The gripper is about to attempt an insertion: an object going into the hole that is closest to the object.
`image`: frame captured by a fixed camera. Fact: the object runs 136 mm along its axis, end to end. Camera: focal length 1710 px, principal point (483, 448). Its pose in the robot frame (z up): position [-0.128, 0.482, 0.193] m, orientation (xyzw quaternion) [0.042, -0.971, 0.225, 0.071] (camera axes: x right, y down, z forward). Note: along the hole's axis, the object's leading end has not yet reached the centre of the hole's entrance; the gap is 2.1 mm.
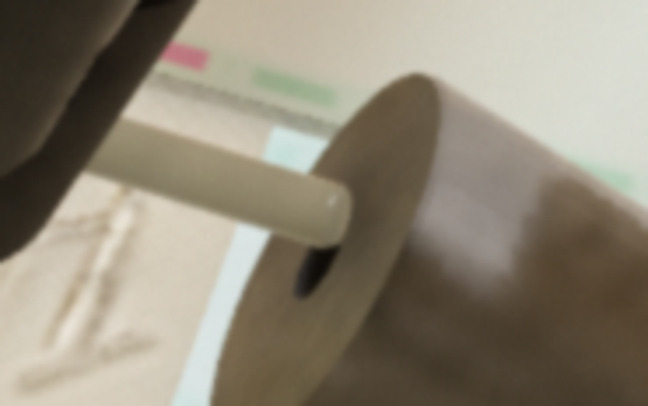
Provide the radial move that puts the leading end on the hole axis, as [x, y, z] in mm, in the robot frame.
[3.2, -1.4, -7.3]
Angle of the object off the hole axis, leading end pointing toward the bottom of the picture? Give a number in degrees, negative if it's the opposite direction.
-11
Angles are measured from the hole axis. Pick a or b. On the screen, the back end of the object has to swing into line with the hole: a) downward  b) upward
b
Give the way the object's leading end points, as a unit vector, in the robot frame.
[-0.94, 0.30, 0.14]
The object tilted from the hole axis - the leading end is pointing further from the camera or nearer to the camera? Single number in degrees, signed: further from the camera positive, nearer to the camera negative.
-33
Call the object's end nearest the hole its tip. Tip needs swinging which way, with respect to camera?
Away from the camera.
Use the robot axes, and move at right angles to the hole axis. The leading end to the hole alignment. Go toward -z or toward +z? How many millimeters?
-z, 7 mm
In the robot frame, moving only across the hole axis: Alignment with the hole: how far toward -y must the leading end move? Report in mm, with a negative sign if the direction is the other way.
1
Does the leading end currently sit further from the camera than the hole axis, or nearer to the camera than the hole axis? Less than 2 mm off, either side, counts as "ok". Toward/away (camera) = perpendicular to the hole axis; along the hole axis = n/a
Nearer
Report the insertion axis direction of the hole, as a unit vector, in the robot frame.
[-0.89, 0.16, -0.42]
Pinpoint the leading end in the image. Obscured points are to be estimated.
(341, 219)
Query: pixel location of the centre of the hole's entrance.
(318, 260)
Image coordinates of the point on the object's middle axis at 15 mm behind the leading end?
(169, 165)
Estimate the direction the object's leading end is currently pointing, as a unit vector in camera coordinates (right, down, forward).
[0.94, 0.31, -0.15]
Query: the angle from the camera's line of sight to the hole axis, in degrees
73°
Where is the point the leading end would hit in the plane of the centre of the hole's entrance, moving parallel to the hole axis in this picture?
(363, 232)
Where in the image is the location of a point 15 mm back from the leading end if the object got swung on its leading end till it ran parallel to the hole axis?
(175, 125)
